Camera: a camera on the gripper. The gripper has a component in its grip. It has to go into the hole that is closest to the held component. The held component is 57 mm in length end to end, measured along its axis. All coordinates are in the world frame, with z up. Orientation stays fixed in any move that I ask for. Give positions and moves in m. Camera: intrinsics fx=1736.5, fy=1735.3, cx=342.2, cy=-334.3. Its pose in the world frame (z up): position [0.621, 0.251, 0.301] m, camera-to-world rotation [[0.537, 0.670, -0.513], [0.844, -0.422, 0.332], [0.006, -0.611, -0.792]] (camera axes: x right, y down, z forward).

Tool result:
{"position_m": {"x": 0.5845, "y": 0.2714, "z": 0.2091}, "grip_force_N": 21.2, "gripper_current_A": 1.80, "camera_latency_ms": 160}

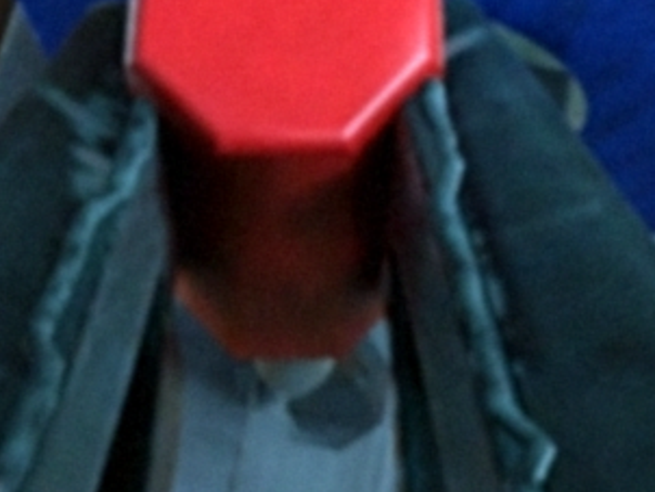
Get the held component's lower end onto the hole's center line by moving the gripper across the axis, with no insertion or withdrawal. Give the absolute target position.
{"x": 0.5855, "y": 0.2737, "z": 0.2091}

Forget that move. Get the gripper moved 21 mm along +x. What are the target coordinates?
{"x": 0.6055, "y": 0.2714, "z": 0.2091}
